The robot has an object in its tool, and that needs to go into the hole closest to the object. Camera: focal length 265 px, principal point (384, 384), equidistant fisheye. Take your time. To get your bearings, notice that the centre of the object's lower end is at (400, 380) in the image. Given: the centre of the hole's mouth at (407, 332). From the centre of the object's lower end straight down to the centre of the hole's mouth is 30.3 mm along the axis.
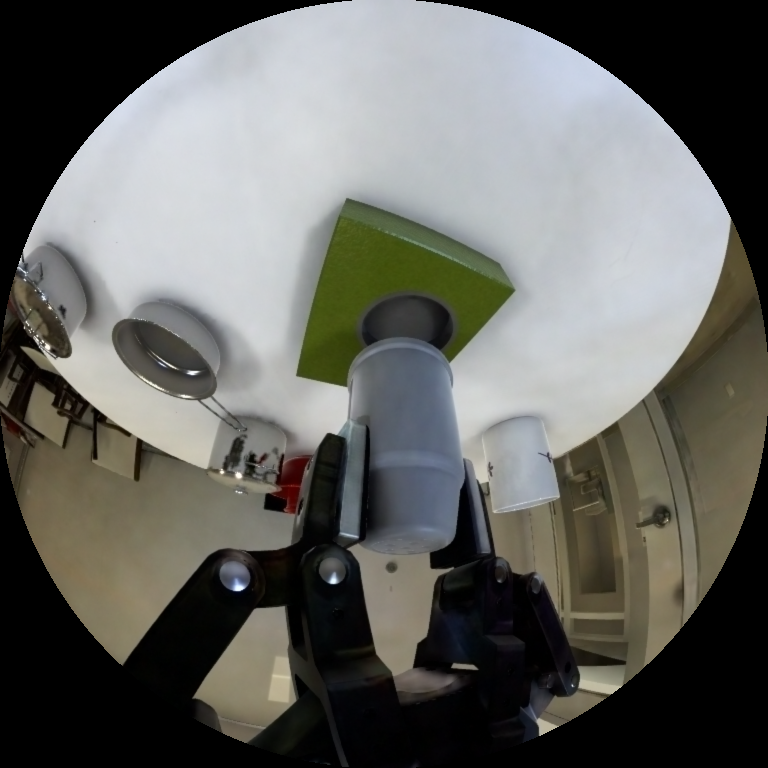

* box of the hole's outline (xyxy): [361, 295, 453, 360]
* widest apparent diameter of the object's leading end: 103 px
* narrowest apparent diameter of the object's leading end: 79 px
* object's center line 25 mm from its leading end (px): (402, 423)
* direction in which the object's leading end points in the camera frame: [0.01, -0.66, 0.75]
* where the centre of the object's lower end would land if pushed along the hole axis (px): (397, 331)

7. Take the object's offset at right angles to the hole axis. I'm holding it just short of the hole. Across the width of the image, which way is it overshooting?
To the left.

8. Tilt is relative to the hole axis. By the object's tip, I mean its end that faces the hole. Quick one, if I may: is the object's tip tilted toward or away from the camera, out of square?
Away

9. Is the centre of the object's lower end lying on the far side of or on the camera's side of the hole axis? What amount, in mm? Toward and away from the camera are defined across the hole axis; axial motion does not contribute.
1 mm to the camera's side
